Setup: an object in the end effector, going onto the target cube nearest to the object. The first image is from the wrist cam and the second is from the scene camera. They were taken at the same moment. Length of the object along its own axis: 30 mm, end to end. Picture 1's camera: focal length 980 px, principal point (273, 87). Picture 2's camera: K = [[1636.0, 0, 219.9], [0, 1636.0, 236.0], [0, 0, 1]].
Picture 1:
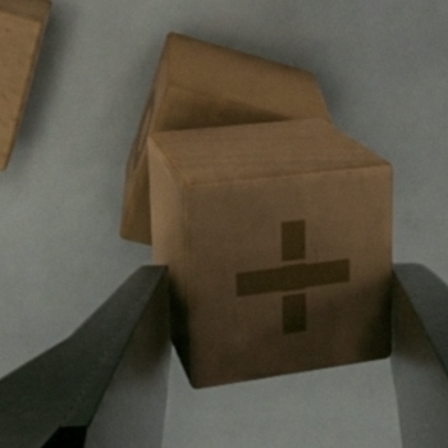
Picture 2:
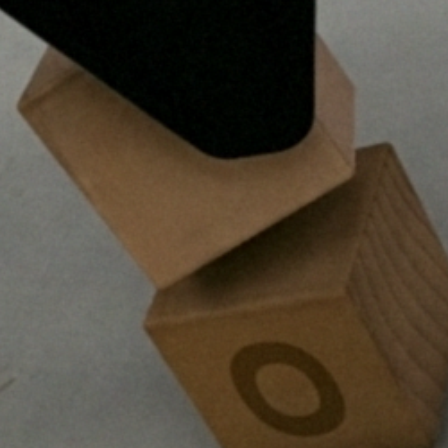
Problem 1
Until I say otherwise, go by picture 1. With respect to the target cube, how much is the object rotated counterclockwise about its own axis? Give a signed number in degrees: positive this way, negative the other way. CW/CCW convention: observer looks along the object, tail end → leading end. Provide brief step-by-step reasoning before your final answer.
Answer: Across its leading end, its midline runs from (150, 220) to (323, 201)
Matched to the target cube, that would run from (153, 192) to (320, 227)
So it's rolled about 18° counterclockwise
=> 18

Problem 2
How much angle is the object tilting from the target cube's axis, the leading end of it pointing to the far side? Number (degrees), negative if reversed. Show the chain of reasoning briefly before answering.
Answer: Leading end at (239, 210)
30 mm back along its center line: (294, 277)
If it were straight, that would be at (253, 313)
The difference has a component of 26.2 px to the near side
At about 6.19 px/mm, that's 26.2 / 6.19 = 4.2 mm
Its tail end leans asin(4.2 / 30) = 8° that way, so its leading end points to the far side
=> 8

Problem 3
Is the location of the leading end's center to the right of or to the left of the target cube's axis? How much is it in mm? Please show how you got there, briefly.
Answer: Leading end at (239, 210), target cube at (227, 186)
Gap along the axis ≈ 5.3 mm
Pushed straight on, it lands at (237, 196)
Its miss has a component of 8.8 px right
Scale that way ≈ 5.84 px/mm
Offset = 8.8 / 5.84 = 1.5 mm
=> right, 1.5 mm

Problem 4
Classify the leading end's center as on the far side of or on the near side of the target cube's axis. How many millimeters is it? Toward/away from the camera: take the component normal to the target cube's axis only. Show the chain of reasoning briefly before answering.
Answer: Picture 1: leading end at (239, 210), target cube at (227, 186)
Picture 2: leading end at (262, 187), target cube at (266, 230)
Let g be the gap along the axis, d the offset away from picture 1's camera, and s the offset to the right in picture 1
s ≈ 1.5 mm
In picture 1 it looks 4.2 mm out along the axis: 0.45 g + 0.89 d - 0.01 s = 4.2
In picture 2 it looks 5.1 mm out along the axis: 0.85 g - 0.07 d + 0.53 s = 5.1
Solving: g = 5.2 mm, d = 2.1 mm
=> far side, 2.1 mm

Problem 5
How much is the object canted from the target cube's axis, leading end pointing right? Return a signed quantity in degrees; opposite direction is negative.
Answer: -12

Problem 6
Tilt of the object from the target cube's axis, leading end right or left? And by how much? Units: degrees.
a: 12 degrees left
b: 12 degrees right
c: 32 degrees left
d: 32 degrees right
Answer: a
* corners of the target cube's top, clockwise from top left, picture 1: (167, 83), (339, 131), (282, 280), (116, 240)
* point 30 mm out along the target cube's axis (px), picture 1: (238, 281)
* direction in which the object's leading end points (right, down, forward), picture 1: [-0.29, -0.19, 0.94]
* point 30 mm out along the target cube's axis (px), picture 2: (163, 50)
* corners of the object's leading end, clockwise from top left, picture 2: (182, 197), (358, 89), (357, 176), (158, 295)
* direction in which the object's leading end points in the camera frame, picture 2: [0.57, 0.76, 0.31]
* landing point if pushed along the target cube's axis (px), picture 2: (279, 217)

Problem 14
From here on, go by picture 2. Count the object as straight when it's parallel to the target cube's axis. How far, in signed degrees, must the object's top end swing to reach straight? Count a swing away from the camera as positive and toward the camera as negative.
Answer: -13°
